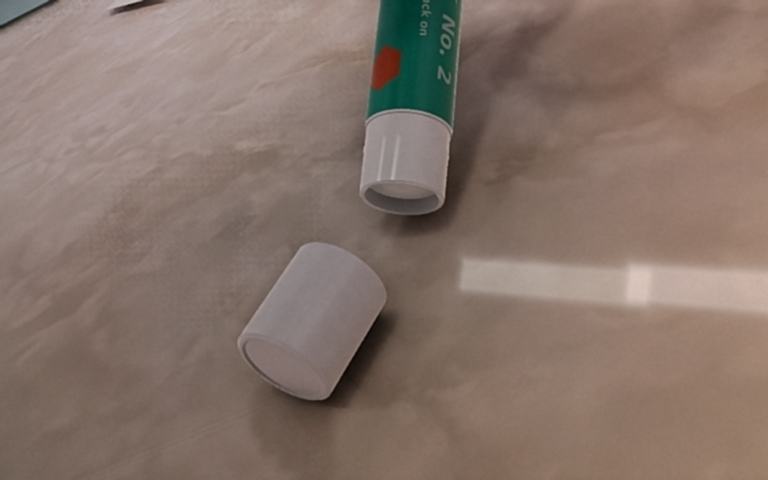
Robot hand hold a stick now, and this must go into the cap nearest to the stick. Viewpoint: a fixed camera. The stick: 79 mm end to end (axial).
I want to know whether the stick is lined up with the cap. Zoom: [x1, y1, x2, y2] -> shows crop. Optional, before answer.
[240, 0, 670, 430]
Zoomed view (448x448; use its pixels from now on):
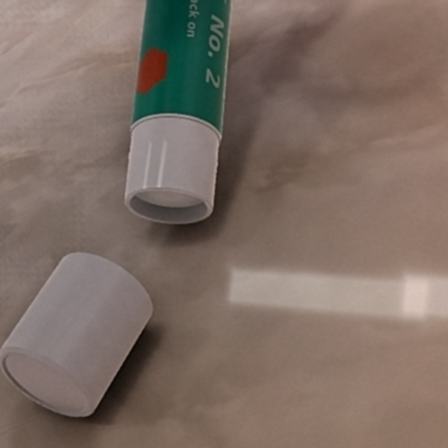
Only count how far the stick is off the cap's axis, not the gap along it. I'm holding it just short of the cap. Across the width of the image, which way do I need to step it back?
To the left.
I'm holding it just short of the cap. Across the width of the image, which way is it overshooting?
To the right.
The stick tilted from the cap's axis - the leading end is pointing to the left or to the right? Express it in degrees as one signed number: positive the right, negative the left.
+24
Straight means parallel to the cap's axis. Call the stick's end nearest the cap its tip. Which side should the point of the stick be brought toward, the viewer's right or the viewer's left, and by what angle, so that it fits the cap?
The viewer's left, 24°
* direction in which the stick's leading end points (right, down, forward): [-0.10, 0.94, -0.34]
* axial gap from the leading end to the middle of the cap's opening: 23.8 mm
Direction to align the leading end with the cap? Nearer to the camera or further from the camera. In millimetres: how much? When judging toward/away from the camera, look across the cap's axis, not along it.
0.4 mm nearer
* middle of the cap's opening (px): (105,289)
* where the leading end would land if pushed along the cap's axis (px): (112,295)
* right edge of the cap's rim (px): (147,316)
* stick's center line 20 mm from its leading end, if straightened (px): (208,144)
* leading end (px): (168,207)
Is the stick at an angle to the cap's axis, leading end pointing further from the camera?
yes
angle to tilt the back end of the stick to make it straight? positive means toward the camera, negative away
-11°
